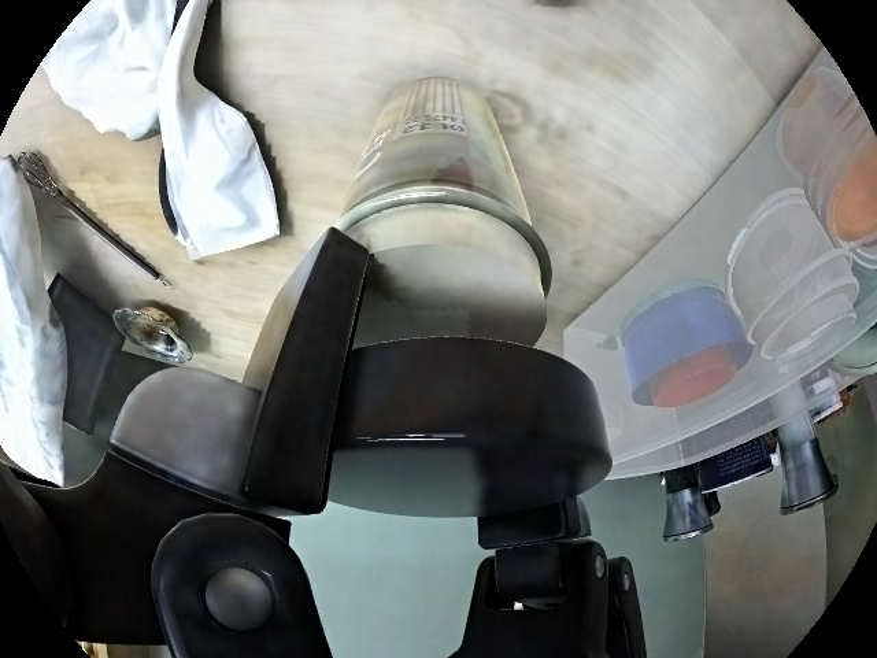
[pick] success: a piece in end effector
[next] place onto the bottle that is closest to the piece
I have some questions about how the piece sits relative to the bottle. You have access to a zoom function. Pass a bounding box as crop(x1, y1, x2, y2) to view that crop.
crop(230, 50, 700, 520)
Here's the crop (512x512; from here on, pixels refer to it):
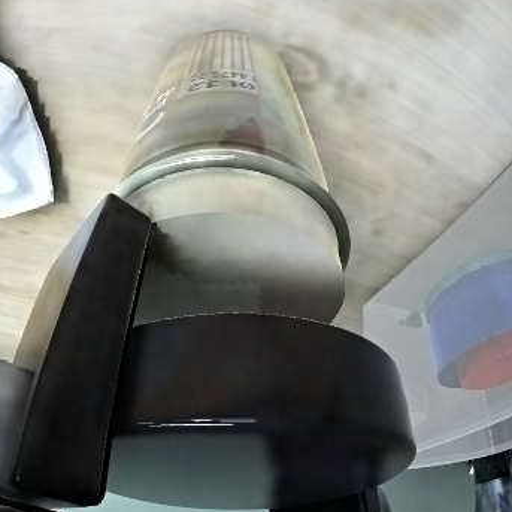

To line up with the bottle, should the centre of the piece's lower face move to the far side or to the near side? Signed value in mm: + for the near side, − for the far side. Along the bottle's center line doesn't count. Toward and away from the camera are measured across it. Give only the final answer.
-0.6

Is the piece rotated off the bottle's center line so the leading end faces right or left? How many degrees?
0 degrees

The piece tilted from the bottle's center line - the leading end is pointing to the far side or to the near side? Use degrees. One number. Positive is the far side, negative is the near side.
7

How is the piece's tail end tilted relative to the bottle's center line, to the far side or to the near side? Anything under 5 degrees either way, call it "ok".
near side

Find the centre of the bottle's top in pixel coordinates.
(219, 307)

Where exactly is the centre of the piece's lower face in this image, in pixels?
(234, 414)

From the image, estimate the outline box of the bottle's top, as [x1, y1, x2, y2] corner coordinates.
[93, 211, 343, 359]

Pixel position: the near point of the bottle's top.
(217, 211)

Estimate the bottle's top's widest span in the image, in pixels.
250

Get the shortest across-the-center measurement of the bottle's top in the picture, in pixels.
148

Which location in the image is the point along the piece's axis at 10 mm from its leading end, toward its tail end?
(234, 478)

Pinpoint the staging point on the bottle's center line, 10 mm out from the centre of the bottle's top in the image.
(218, 357)

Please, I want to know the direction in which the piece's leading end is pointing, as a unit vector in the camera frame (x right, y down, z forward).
[0.01, -0.76, 0.65]

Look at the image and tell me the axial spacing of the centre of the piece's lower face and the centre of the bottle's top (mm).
19.8

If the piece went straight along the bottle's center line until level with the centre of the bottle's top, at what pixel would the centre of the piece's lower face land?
(234, 305)

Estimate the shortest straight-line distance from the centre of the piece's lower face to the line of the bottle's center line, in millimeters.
2.7
